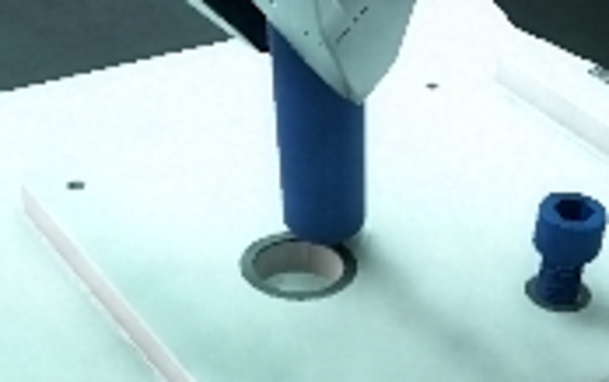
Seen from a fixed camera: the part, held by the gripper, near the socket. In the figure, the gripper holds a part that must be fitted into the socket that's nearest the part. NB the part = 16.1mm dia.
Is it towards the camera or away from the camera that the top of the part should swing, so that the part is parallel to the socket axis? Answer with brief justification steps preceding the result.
If it were straight, the part would be seen about 56° from end-on
It's seen about 44° from end-on
Its top leans 56 - 44 = 12° towards the camera, so its bottom points away from the camera
So: Away
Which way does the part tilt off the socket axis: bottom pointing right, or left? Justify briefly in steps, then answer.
Bottom at [324, 215]
30 mm back along its center line: [320, 93]
If it were straight, that would be at [330, 72]
The difference has a component of 9.9 px left
At about 5.76 px/mm, that's 9.9 / 5.76 = 1.7 mm
Its top leans asin(1.7 / 30) = 3° that way, so its bottom points right
So: Right
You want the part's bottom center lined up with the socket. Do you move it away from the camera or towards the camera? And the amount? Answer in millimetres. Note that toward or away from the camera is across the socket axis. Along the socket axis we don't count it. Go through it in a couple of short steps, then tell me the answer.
Bottom at [324, 215], socket at [298, 264]
Gap along the axis ≈ 4.7 mm
Pushed straight in, it lands at [323, 235]
Its miss has a component of 29.7 px away from the camera
Scale that way ≈ 3.02 px/mm
Offset = 29.7 / 3.02 = 9.8 mm
So: Towards, 9.8 mm
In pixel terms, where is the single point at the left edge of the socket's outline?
[252, 262]
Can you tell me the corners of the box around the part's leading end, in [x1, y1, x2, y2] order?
[282, 185, 366, 246]
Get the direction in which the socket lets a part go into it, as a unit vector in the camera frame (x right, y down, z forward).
[-0.08, 0.75, 0.66]
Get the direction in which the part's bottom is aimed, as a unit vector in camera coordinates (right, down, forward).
[-0.04, 0.59, 0.81]
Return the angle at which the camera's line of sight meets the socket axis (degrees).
54°
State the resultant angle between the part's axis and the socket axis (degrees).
13°
